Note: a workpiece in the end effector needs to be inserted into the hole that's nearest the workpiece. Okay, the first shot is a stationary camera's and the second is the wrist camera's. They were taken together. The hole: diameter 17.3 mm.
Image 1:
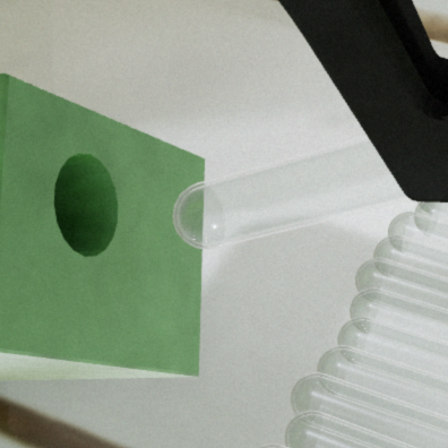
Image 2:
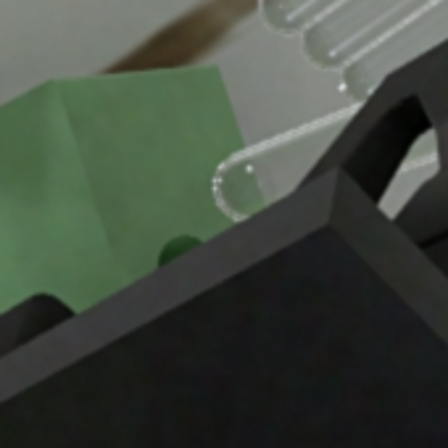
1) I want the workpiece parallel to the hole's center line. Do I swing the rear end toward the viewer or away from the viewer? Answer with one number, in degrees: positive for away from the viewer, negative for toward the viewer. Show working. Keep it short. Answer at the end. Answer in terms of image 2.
Leading end at (225, 195)
10 mm back along its center line: (268, 179)
If it were straight, that would be at (272, 176)
The difference has a component of 5.0 px toward the viewer
At about 3.76 px/mm, that's 5.0 / 3.76 = 1.3 mm
Its rear end leans asin(1.3 / 10) = 7° that way, so its leading end points away from the viewer
So: 7

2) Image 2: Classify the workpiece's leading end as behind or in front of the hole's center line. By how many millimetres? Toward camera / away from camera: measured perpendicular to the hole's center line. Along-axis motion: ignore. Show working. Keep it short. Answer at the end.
Image 2: leading end at (225, 195), hole at (195, 286)
Image 1: leading end at (179, 222), hole at (87, 204)
Let g be the gap along the axis, d the offset away from image 2's camera, and s the offset downward in image 2
s ≈ -11.7 mm
In image 2 it looks 9.6 mm out along the axis: 0.77 g + 0.64 d + 0.02 s = 9.6
In image 1 it looks 4.7 mm across the axis (down is positive): 0.99 d - 0.17 s = 4.7
Solving: g = 10.5 mm, d = 2.7 mm
So: Behind, 2.7 mm

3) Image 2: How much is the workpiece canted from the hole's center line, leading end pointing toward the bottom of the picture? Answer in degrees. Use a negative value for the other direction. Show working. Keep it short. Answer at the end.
Leading end at (225, 195)
10 mm back along its center line: (268, 179)
If it were straight, that would be at (272, 176)
The difference has a component of 1.9 px toward the bottom of the picture
At about 6.43 px/mm, that's 1.9 / 6.43 = 0.3 mm
Its rear end leans asin(0.3 / 10) = 2° that way, so its leading end points toward the top of the picture
So: -2
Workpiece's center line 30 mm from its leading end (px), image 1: (334, 182)
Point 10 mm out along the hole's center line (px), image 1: (137, 199)
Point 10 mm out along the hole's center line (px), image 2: (240, 269)
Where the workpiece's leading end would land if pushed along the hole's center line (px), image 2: (179, 215)
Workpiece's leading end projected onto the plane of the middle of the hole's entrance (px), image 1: (128, 227)
